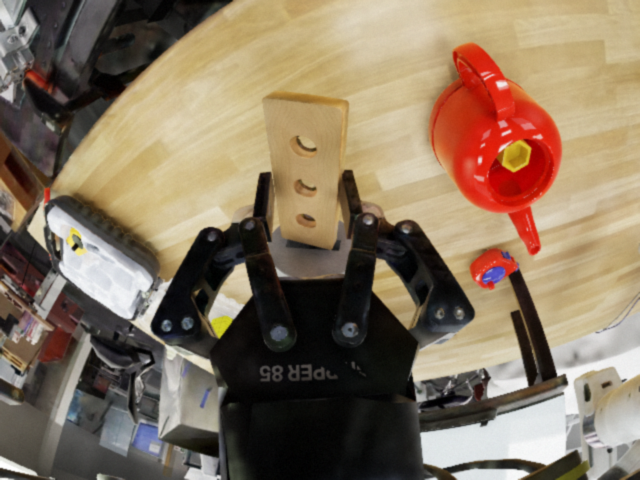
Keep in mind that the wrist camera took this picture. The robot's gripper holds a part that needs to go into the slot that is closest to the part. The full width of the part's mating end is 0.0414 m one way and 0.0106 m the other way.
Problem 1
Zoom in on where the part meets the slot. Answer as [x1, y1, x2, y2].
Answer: [200, 40, 440, 280]
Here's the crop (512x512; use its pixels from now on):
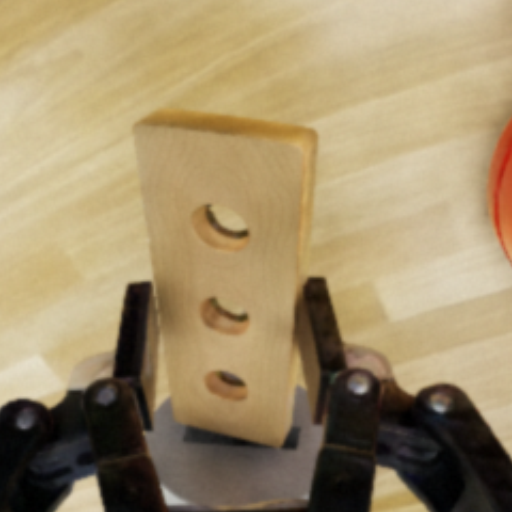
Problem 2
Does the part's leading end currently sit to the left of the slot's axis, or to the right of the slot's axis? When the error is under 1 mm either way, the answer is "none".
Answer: left
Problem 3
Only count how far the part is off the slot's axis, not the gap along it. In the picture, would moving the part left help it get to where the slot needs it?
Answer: No
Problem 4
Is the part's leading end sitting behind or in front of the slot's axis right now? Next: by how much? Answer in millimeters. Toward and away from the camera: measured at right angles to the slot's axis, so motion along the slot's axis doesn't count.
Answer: 0.5 mm in front
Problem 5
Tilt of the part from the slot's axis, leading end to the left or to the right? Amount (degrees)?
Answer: 0°
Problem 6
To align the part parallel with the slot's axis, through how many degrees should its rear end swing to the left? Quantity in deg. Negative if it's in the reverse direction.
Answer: 0
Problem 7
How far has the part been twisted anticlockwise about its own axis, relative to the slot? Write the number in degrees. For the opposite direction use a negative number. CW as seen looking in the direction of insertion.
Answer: -11
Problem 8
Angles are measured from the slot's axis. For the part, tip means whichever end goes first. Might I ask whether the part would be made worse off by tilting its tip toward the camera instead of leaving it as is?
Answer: No
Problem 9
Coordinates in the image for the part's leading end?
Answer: [233, 427]
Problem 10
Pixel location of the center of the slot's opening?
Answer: [241, 434]
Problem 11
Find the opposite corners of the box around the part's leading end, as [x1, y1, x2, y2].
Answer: [176, 404, 289, 451]
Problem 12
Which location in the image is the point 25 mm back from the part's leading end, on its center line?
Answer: [232, 381]
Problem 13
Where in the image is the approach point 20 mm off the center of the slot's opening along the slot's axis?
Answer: [241, 394]
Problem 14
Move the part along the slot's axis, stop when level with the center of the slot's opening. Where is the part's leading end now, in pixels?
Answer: [233, 435]
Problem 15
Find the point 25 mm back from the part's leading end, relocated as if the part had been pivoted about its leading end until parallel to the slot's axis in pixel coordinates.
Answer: [231, 374]
